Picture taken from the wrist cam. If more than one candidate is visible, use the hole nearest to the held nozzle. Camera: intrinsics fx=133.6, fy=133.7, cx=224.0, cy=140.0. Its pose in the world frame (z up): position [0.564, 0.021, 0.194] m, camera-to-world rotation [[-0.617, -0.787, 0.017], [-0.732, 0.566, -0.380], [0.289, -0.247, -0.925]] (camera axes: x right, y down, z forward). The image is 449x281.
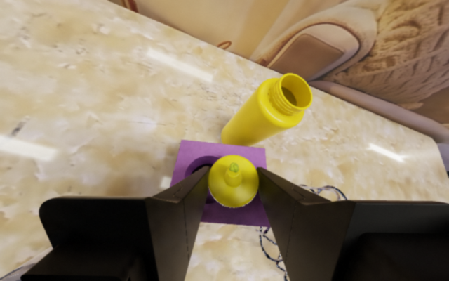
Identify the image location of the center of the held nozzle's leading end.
(233, 181)
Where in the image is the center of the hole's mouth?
(208, 177)
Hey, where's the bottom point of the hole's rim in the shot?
(206, 203)
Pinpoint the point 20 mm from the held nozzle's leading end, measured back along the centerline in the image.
(233, 176)
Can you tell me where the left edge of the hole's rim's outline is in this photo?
(184, 177)
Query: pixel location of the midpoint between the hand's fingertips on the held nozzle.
(230, 173)
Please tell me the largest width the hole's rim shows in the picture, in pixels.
49
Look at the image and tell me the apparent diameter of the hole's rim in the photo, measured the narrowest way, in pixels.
47
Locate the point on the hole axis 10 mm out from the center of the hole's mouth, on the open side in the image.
(208, 175)
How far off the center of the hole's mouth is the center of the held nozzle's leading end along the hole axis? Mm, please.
Can't tell exactly from nearly end-on: probably 0 to 14 mm. A look from the side would help.
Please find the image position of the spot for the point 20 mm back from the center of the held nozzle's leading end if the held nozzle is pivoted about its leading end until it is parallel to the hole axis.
(237, 176)
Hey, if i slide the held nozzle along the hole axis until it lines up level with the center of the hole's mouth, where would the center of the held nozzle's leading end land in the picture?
(231, 184)
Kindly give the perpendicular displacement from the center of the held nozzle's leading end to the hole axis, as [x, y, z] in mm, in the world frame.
[17.5, 11.9, -5.3]
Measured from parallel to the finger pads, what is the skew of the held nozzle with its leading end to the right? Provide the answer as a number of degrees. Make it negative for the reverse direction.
3
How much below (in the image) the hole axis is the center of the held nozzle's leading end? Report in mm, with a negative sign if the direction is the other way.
5.4
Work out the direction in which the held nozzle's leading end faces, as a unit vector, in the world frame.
[-0.37, -0.12, -0.92]
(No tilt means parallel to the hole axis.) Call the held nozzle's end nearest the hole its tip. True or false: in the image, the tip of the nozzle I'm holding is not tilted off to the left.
True
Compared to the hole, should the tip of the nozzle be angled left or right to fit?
Left.
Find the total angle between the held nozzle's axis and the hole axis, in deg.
9
